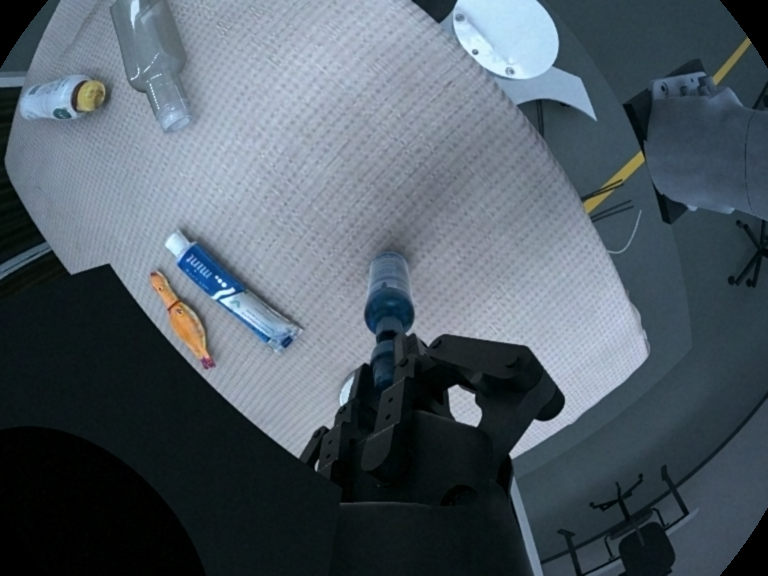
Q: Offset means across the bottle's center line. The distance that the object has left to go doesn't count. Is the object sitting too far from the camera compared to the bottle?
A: Yes

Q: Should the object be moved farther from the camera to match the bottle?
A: No

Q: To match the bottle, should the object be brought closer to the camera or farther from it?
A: Closer

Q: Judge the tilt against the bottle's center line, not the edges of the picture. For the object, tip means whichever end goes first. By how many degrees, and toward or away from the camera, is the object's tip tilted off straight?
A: 10 degrees, away from the camera.

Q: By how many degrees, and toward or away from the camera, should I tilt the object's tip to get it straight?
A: 10 degrees, toward the camera.

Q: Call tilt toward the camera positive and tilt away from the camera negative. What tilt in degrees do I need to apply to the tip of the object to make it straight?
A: +10°
